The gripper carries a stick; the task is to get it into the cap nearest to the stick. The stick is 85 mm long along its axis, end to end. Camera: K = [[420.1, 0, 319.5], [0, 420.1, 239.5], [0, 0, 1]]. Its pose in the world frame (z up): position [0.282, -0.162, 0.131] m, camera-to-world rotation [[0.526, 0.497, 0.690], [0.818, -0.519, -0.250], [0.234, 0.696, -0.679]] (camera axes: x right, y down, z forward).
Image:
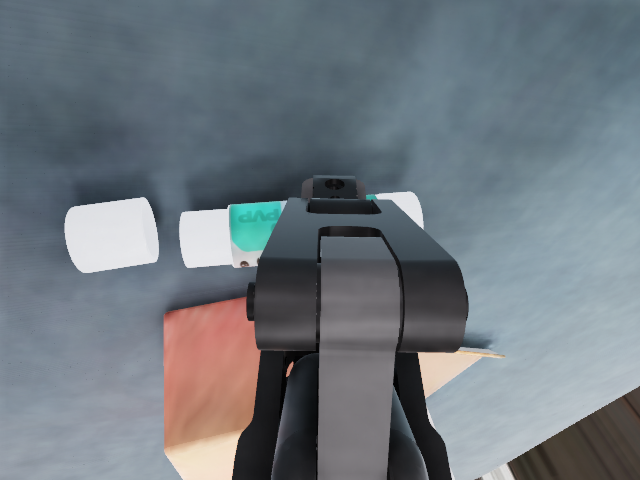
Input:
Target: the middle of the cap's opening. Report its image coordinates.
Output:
[150, 229]
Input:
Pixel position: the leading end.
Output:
[185, 239]
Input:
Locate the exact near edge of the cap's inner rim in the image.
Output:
[143, 230]
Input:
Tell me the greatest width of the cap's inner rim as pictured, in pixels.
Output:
57
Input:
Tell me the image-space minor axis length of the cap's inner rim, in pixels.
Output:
12
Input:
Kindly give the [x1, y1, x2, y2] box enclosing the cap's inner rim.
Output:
[141, 201, 157, 257]
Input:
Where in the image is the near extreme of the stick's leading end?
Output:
[179, 241]
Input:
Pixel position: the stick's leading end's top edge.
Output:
[183, 211]
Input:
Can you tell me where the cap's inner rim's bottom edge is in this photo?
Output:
[155, 257]
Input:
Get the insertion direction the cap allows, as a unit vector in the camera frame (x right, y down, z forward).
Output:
[-0.97, 0.16, -0.17]
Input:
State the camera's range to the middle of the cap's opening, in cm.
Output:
16.3 cm
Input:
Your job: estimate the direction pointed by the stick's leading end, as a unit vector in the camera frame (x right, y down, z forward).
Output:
[-0.99, 0.08, -0.11]
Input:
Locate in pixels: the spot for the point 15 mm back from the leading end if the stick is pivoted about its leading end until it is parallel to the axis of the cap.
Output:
[227, 233]
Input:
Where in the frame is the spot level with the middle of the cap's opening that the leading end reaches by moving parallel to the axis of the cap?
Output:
[151, 245]
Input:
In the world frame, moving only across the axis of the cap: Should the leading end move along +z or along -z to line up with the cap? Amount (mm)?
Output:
5 mm -z
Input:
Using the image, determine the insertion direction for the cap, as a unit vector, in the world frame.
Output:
[-0.55, -0.83, 0.00]
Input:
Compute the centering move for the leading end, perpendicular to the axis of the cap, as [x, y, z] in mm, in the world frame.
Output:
[-2.4, 1.6, -5.0]
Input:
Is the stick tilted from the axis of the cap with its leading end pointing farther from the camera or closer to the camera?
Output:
farther
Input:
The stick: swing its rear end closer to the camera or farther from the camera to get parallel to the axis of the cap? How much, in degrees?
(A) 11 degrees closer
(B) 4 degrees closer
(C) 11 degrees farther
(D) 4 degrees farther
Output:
D
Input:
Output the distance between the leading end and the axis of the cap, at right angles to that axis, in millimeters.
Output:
6
